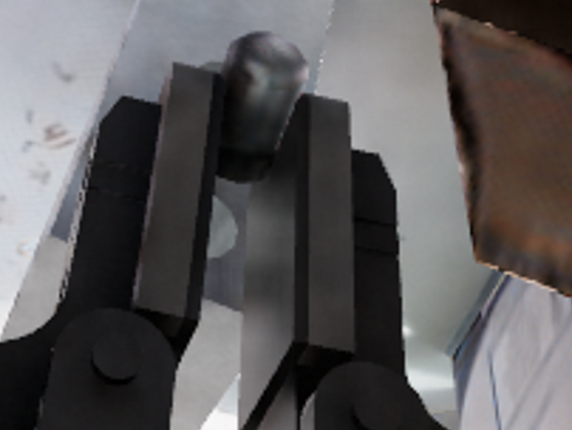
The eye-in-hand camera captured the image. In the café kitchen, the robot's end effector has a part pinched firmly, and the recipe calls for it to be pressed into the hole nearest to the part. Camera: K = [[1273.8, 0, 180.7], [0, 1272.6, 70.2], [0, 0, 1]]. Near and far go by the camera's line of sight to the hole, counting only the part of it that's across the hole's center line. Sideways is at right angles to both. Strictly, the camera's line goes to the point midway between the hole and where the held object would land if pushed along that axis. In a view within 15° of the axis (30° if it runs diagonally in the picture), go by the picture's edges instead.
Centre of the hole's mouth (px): (194, 221)
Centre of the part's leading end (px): (233, 154)
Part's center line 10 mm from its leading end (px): (255, 95)
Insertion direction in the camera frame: [-0.34, 0.69, 0.64]
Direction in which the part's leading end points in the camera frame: [-0.24, 0.76, 0.60]
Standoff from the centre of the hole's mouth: 16.8 mm
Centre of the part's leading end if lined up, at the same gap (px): (239, 141)
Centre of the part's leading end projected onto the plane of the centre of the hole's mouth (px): (188, 235)
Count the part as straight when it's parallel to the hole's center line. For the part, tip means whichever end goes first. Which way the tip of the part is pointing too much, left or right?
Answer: It points too much to the right.
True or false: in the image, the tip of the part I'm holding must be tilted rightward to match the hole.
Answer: False
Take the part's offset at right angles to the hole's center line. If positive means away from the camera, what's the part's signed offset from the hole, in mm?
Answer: -2.8 mm
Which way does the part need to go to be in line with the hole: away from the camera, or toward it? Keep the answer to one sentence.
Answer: It needs to go away from the camera.
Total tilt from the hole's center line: 7.3°
